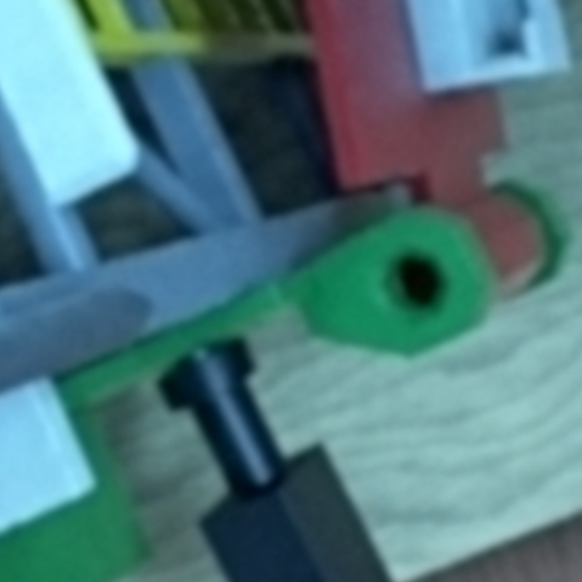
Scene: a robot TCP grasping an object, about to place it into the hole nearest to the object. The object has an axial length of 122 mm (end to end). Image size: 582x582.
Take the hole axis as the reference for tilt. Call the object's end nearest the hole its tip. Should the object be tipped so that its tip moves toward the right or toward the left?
Its tip should move toward the left.

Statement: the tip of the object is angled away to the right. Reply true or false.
true

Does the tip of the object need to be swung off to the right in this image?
No.

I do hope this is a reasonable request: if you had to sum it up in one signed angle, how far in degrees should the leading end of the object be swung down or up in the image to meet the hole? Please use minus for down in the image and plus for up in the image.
-3.3°

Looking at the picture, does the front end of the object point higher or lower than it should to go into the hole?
higher

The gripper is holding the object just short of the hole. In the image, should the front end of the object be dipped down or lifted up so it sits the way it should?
down

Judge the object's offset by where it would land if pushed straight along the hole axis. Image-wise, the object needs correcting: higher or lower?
Lower

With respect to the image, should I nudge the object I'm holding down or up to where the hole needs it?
down

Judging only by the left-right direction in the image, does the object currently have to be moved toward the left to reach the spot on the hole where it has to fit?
No

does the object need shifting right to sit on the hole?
yes

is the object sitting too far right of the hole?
no
